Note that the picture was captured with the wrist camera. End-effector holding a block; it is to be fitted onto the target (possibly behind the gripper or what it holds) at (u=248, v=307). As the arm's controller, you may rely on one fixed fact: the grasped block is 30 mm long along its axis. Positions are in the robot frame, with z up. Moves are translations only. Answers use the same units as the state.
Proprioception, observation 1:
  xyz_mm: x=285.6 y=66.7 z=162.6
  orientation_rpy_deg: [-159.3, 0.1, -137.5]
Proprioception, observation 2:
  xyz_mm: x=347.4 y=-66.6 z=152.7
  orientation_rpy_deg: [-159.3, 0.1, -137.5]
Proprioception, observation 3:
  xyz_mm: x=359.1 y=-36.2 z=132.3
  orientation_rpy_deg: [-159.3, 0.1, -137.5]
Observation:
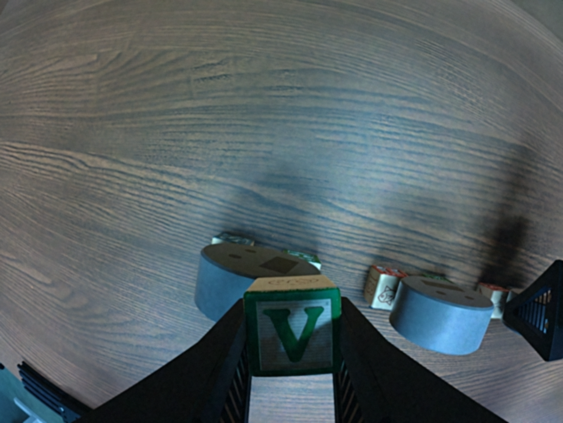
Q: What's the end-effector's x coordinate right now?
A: 359.1 mm

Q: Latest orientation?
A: [-159.3, 0.1, -137.5]

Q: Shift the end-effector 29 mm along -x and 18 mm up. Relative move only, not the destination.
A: x=-29.0 y=0.0 z=18.0
